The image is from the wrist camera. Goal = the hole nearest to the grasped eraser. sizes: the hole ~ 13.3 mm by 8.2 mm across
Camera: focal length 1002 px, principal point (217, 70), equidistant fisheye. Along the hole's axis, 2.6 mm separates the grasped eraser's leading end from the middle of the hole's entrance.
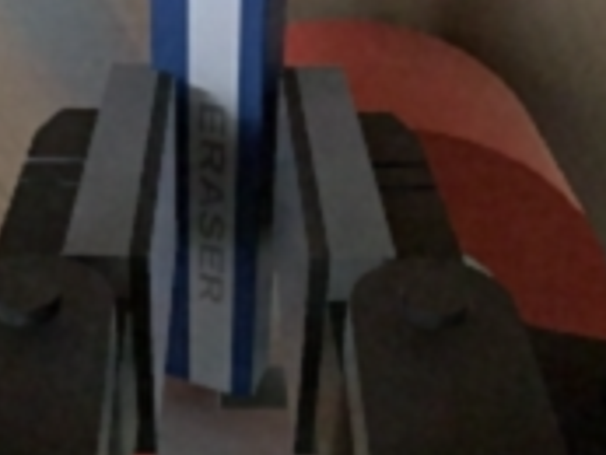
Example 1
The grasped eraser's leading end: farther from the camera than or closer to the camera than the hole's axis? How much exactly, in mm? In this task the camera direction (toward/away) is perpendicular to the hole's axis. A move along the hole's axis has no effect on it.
farther, 0.2 mm

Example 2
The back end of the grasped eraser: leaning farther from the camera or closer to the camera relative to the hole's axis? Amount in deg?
closer, 2°

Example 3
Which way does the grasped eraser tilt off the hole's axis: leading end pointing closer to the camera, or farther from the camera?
farther

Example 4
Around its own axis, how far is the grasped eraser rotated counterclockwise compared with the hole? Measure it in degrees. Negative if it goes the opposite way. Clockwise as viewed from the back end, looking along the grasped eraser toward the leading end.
-21

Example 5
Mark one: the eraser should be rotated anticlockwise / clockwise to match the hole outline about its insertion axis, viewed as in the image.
anticlockwise

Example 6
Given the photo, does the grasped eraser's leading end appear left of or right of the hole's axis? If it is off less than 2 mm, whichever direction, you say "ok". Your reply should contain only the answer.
left

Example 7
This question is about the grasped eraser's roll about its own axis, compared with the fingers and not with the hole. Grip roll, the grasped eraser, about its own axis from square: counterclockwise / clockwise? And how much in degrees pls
clockwise, 22°

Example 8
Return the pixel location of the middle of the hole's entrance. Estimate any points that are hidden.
(270, 386)

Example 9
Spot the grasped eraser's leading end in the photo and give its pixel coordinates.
(214, 369)

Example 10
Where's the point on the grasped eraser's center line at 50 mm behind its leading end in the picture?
(219, 6)

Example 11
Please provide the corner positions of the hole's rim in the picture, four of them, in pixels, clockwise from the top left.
(218, 365), (319, 366), (323, 408), (217, 408)

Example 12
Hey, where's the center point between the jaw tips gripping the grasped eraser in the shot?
(226, 175)

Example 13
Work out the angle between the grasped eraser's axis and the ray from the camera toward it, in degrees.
46°

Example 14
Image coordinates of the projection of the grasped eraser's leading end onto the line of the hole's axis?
(270, 372)

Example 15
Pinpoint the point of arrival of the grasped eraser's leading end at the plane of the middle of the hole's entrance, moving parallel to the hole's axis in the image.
(214, 384)
